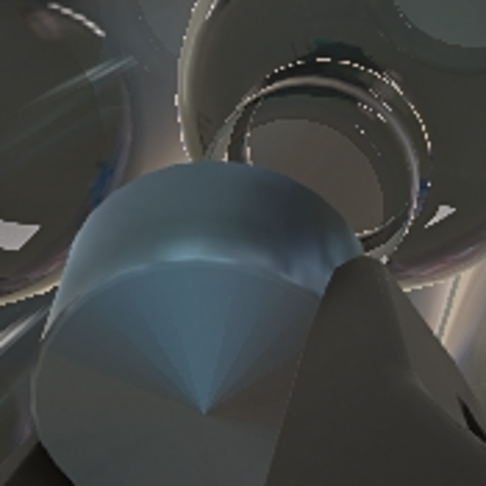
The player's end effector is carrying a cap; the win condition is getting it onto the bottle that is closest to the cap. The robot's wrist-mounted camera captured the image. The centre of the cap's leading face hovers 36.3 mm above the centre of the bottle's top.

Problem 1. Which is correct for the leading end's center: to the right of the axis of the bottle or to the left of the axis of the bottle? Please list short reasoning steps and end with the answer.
Leading end at (217, 302), bottle at (296, 204)
Gap along the axis ≈ 36.3 mm
Pushed straight on, it lands at (302, 186)
Its miss has a component of 5.4 px to the right
Scale that way ≈ 8.6 px/mm
Offset = 5.4 / 8.6 = 0.6 mm
=> right
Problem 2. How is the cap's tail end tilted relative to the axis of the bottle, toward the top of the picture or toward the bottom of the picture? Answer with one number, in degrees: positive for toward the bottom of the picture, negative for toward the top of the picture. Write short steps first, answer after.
Leading end at (217, 302)
10 mm back along its center line: (210, 364)
If it were straight, that would be at (185, 346)
The difference has a component of 17.3 px toward the bottom of the picture
At about 10.97 px/mm, that's 17.3 / 10.97 = 1.6 mm
Its tail end leans asin(1.6 / 10) = 9° that way, so its leading end points toward the top of the picture
=> 9
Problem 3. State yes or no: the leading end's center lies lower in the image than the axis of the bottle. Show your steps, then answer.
Leading end at (217, 302), bottle at (296, 204)
Gap along the axis ≈ 36.3 mm
Pushed straight on, it lands at (302, 186)
Its miss has a component of 18.8 px toward the top of the picture
Scale that way ≈ 8.36 px/mm
Offset = 18.8 / 8.36 = 2.2 mm
=> no
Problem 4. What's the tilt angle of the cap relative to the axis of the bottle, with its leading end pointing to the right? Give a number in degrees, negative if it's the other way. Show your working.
Leading end at (217, 302)
10 mm back along its center line: (210, 364)
If it were straight, that would be at (185, 346)
The difference has a component of 23.4 px to the right
At about 11.64 px/mm, that's 23.4 / 11.64 = 2.0 mm
Its tail end leans asin(2.0 / 10) = 12° that way, so its leading end points to the left
=> -12
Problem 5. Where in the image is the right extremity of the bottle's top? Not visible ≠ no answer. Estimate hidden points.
(404, 213)
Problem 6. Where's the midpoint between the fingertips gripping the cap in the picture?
(242, 388)
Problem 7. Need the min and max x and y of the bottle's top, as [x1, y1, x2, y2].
[194, 99, 404, 304]
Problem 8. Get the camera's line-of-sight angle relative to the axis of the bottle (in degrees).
21 degrees
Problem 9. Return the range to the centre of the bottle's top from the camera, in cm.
15.3 cm
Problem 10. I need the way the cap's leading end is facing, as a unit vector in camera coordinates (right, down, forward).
[0.07, -0.51, 0.85]
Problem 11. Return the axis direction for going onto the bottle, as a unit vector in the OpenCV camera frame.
[0.27, -0.36, 0.89]
